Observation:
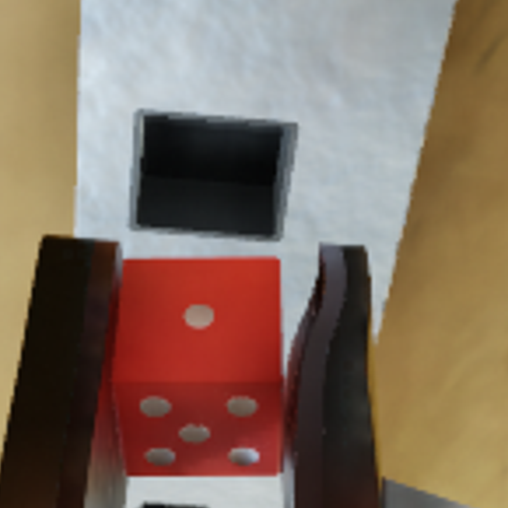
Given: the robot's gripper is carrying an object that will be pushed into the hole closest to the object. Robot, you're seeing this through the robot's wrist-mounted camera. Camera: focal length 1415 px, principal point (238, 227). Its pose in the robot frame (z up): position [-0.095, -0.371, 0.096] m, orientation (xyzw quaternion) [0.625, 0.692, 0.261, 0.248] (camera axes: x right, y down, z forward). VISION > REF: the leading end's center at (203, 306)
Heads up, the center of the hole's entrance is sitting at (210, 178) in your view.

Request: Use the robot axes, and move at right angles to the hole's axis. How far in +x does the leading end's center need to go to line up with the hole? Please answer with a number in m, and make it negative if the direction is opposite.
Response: 0.0031
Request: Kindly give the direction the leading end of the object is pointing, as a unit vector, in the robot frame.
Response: [-0.07, -0.02, -1.00]
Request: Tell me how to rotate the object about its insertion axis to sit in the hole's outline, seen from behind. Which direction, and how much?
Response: Clockwise, 6 degrees
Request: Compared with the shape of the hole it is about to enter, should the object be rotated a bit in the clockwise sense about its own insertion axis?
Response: Yes
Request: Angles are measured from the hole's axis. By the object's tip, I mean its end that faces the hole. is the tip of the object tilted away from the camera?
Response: no
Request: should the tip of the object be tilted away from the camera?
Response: yes
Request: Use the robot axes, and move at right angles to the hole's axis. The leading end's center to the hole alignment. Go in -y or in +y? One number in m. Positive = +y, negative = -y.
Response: 0.0002
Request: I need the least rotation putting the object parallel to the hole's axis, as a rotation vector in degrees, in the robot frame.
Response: [1, -4, 0]
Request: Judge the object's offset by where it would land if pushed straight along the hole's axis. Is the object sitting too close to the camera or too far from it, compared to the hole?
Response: Too close
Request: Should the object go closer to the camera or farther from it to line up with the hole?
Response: Farther
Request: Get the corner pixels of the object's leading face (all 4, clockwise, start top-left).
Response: (121, 254), (281, 253), (280, 353), (132, 354)
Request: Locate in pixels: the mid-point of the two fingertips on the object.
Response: (205, 312)
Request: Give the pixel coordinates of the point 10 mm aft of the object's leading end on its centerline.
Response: (201, 393)
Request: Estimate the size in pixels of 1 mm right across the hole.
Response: 9.5
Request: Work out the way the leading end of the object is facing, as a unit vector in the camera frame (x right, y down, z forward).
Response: [0.01, -0.72, 0.69]
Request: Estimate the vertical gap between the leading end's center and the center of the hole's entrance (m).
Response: 0.0219 m
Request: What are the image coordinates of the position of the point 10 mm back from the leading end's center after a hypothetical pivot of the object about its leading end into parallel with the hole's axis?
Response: (200, 388)
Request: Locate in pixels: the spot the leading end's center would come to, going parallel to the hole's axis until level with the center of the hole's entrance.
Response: (211, 155)
